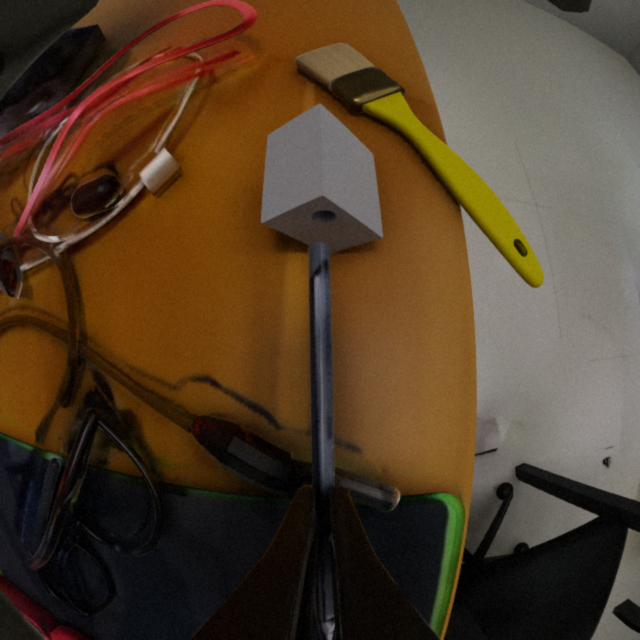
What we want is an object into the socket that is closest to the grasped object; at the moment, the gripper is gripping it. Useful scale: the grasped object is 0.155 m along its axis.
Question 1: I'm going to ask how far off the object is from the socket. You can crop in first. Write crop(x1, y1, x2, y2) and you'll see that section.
crop(250, 170, 390, 310)
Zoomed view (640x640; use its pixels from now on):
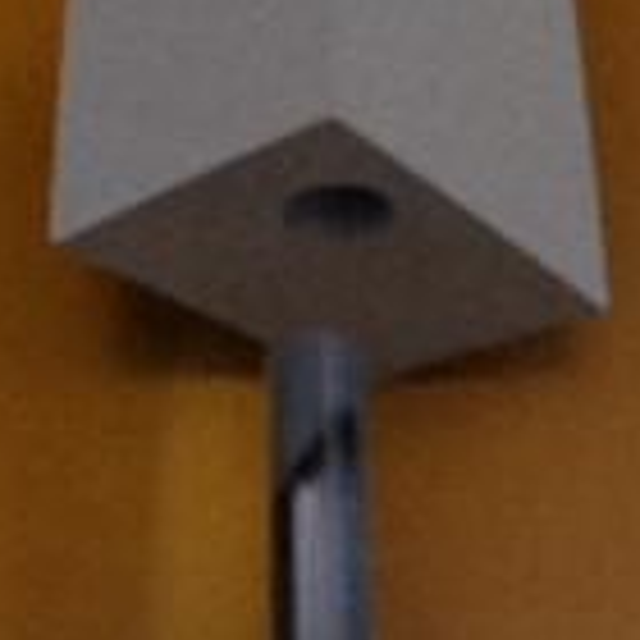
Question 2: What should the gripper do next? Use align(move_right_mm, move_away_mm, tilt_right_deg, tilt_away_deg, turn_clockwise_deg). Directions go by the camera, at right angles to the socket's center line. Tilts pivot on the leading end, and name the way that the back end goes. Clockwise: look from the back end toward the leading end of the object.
align(2.0, -3.6, 0, 0, 0)
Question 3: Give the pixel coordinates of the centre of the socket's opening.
(338, 213)
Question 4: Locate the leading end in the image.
(315, 350)
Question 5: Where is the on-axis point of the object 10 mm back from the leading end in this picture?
(317, 474)
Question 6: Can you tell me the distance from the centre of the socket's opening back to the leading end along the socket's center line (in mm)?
9.8
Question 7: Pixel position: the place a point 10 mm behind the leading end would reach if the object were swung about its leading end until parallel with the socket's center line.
(317, 475)
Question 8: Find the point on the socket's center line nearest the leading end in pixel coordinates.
(341, 329)
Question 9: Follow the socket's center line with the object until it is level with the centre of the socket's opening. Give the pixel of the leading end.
(313, 236)
